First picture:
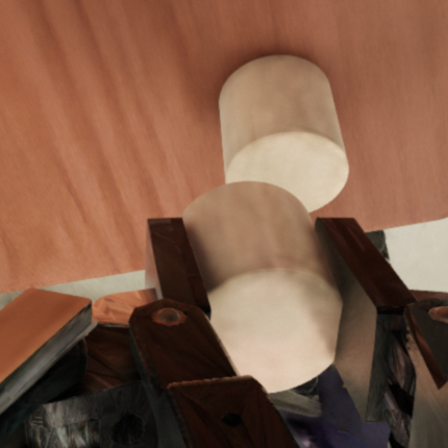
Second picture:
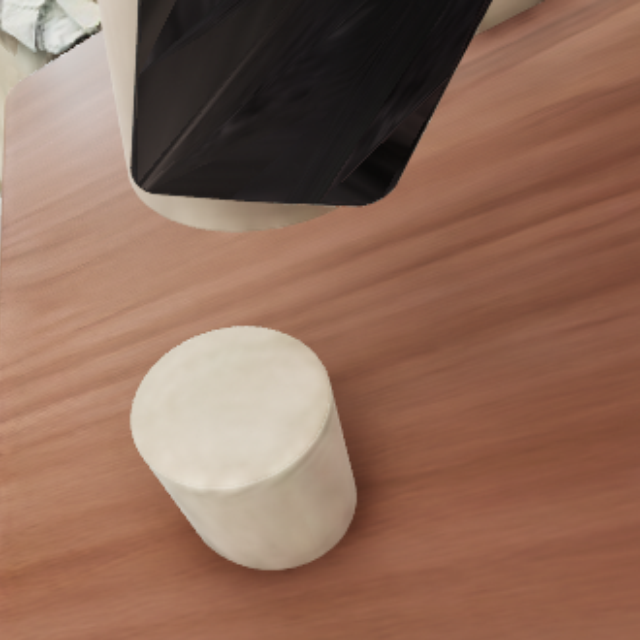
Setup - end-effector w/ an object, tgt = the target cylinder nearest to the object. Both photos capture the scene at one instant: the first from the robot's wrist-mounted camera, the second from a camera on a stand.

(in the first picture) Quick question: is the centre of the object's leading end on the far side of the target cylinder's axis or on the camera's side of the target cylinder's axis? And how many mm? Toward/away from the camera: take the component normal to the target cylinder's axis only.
Camera's side, 13.2 mm
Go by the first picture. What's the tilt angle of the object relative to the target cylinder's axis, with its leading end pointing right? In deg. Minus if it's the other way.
-6
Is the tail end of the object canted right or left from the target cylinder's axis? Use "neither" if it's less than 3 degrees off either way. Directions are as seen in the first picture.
Right
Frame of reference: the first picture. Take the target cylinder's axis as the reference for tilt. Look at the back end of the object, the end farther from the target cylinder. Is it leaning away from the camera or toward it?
Toward it
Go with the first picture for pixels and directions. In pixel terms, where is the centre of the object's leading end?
(241, 239)
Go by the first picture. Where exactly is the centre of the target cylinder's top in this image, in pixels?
(286, 177)
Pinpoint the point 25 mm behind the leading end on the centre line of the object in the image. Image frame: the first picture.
(264, 319)
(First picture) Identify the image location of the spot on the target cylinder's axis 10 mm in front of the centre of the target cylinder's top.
(291, 208)
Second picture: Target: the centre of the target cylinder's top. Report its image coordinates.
(221, 398)
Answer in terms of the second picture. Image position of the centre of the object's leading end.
(253, 146)
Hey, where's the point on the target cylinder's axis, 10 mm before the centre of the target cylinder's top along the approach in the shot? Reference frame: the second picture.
(201, 356)
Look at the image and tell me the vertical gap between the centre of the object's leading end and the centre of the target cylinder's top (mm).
29.3 mm
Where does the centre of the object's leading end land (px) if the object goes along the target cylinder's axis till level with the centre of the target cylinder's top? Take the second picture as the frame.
(296, 315)
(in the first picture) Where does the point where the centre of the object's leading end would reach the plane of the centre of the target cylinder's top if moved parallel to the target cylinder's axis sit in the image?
(230, 144)
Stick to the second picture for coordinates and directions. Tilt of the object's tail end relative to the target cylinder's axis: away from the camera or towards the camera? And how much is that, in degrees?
Towards, 7 degrees
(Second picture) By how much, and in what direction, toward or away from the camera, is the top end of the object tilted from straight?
7° toward the camera
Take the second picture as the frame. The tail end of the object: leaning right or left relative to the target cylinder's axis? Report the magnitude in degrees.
Right, 12 degrees
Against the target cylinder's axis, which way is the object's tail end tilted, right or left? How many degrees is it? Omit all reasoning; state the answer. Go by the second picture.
Right, 12 degrees
